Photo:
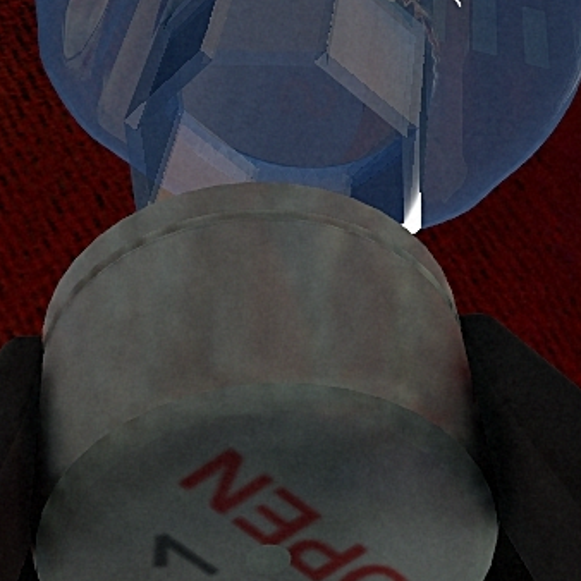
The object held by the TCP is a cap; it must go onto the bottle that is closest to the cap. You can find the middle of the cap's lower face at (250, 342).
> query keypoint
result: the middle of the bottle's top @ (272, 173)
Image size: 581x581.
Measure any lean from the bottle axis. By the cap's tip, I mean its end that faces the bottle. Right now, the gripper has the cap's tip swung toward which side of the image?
Left
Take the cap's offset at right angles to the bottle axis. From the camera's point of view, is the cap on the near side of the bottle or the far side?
The far side.
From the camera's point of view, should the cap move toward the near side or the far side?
Toward the near side.
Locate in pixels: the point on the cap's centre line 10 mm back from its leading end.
(258, 444)
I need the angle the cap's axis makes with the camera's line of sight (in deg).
45°
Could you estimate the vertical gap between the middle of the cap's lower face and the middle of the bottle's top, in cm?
1.49 cm
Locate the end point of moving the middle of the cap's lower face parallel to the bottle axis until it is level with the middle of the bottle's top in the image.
(274, 218)
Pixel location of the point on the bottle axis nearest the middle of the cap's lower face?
(247, 294)
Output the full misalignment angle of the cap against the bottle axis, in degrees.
12°
